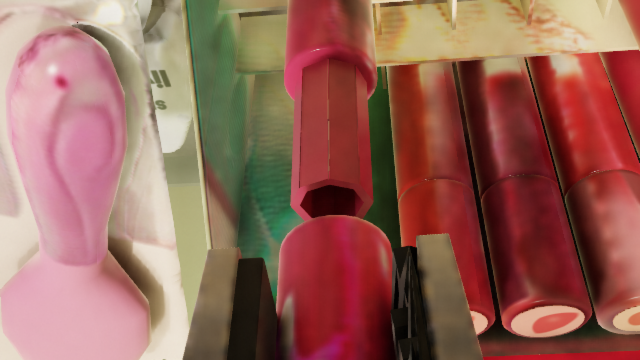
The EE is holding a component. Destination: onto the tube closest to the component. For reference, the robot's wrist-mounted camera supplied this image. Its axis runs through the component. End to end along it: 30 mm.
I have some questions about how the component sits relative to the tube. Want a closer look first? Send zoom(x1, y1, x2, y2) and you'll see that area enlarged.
zoom(180, 40, 500, 360)
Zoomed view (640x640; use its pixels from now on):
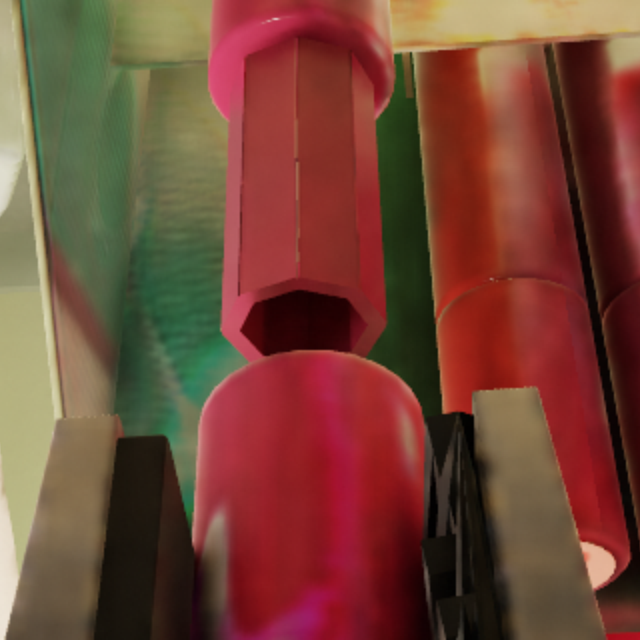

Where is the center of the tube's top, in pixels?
(303, 328)

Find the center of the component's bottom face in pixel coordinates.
(311, 426)

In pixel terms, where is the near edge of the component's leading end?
(310, 345)

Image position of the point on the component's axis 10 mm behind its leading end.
(314, 531)

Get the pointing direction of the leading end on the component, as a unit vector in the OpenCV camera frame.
[0.00, -0.65, 0.76]

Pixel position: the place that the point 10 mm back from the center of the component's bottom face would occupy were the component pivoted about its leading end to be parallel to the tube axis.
(312, 547)

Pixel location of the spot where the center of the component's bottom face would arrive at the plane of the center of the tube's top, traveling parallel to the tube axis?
(310, 343)

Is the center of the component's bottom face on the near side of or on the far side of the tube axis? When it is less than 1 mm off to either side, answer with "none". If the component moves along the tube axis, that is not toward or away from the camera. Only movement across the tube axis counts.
Far side

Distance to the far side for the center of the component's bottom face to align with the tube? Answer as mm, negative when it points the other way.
-2

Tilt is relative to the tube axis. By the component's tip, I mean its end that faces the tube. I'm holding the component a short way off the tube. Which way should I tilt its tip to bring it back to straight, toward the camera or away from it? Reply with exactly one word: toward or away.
toward

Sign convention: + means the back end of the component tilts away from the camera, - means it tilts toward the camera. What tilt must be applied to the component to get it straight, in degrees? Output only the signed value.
+11.7

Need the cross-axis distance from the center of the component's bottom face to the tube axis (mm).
2 mm
